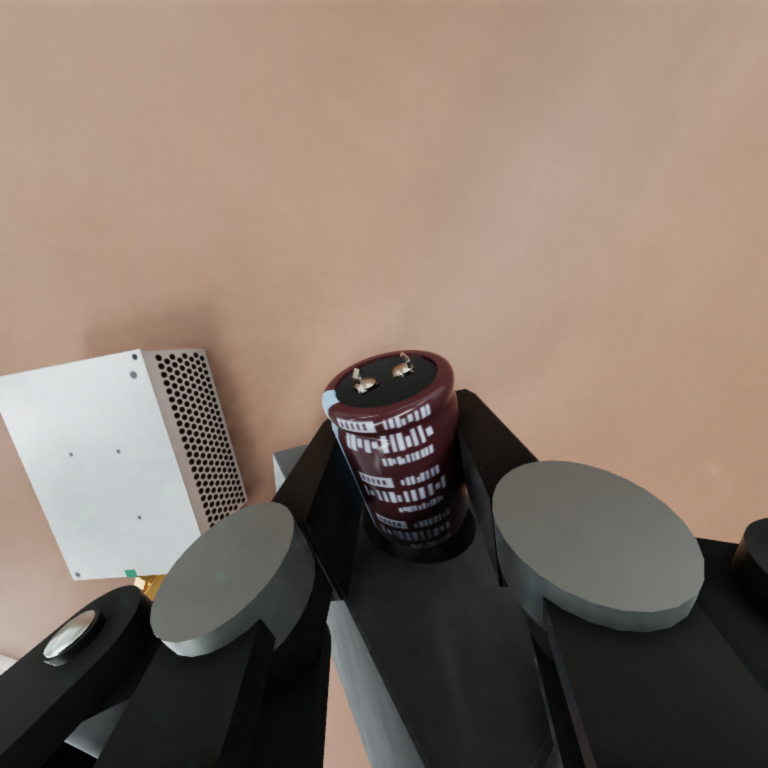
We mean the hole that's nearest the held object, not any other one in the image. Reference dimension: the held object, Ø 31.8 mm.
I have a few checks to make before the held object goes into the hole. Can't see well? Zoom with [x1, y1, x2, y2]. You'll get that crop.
[300, 320, 640, 660]
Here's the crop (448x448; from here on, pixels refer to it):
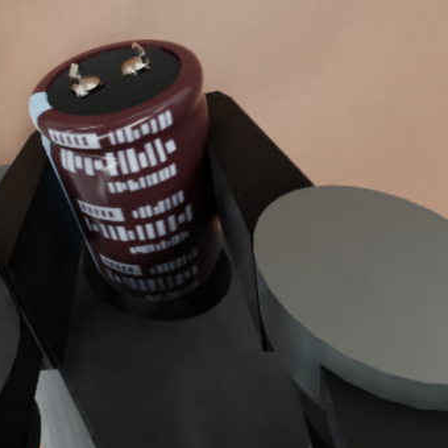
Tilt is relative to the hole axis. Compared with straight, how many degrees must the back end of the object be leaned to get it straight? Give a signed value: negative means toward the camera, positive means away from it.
+20°
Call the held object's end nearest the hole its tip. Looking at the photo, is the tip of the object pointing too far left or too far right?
It's pointing too far right.
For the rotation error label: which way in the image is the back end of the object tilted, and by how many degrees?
Left, 10°
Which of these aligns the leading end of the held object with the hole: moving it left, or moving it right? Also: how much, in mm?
0 mm
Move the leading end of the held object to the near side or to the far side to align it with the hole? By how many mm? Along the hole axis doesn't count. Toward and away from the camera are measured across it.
0 mm
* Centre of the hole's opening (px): [154, 256]
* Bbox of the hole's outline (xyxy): [81, 214, 231, 321]
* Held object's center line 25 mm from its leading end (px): [134, 160]
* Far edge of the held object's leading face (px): [152, 186]
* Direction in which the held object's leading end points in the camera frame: [0.24, 0.85, 0.47]
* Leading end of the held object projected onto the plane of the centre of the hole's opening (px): [154, 255]
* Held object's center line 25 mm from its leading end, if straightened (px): [156, 138]
